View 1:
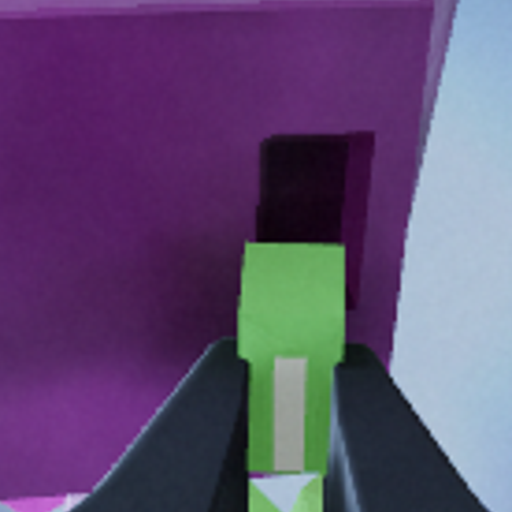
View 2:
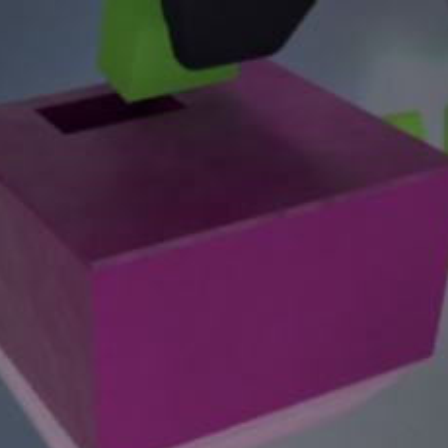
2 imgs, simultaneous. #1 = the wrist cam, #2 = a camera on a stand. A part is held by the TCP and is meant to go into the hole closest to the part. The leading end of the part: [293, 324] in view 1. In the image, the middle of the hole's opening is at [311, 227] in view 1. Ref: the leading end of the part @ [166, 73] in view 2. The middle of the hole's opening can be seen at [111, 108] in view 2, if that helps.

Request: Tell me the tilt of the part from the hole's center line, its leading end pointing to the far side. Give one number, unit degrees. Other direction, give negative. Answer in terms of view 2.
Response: 12
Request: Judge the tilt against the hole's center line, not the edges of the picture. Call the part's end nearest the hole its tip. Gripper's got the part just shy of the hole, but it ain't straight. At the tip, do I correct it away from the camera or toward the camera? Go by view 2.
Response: Toward
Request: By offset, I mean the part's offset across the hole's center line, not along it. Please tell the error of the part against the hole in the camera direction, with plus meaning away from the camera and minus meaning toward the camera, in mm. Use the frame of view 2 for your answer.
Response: +1 mm
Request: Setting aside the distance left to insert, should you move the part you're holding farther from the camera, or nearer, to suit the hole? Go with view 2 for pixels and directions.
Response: Nearer
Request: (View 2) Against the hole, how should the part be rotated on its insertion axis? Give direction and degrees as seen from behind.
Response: Clockwise 3°
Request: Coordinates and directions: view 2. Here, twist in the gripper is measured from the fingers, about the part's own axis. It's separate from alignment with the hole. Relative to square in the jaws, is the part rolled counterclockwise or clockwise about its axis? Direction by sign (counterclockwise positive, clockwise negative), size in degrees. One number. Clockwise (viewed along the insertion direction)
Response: 1
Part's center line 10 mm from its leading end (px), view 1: [290, 400]
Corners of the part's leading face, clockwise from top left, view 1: [245, 242], [343, 245], [337, 399], [246, 396]
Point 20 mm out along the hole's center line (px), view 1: [374, 372]
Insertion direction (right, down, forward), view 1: [-0.26, -0.48, 0.84]
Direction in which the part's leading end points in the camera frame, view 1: [-0.02, -0.50, 0.87]
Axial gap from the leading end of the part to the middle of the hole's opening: 4 mm
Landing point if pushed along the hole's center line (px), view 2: [166, 103]
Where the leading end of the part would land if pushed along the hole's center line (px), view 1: [282, 297]
